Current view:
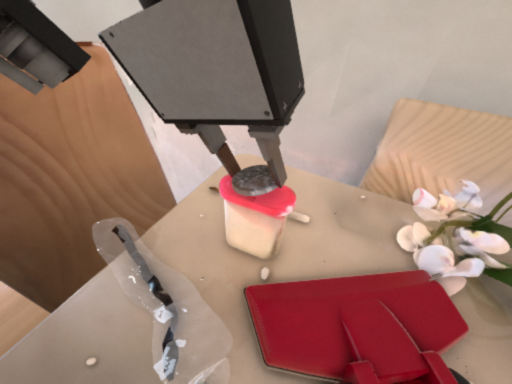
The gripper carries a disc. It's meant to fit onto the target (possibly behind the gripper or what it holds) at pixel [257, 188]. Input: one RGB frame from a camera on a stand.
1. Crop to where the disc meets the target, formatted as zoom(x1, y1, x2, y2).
zoom(180, 120, 340, 280)
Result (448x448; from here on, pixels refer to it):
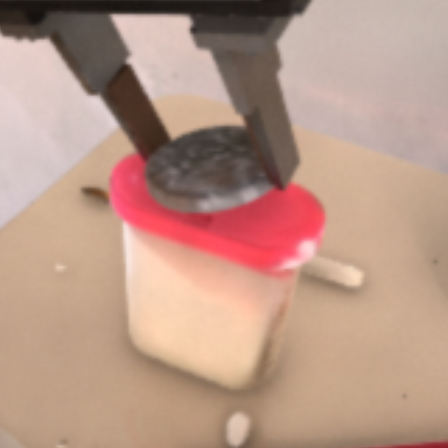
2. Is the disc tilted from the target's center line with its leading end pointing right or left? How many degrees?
12° right
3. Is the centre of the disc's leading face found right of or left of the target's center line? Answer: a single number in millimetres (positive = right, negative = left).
0.4
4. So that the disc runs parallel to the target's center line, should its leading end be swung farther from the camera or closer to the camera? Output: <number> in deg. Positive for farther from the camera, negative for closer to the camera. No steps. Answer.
8
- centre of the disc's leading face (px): (218, 172)
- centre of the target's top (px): (216, 192)
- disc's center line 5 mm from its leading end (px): (217, 163)
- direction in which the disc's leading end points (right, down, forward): [0.15, 0.84, 0.52]
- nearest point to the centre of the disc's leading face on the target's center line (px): (217, 173)
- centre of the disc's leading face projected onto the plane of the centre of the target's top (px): (217, 191)
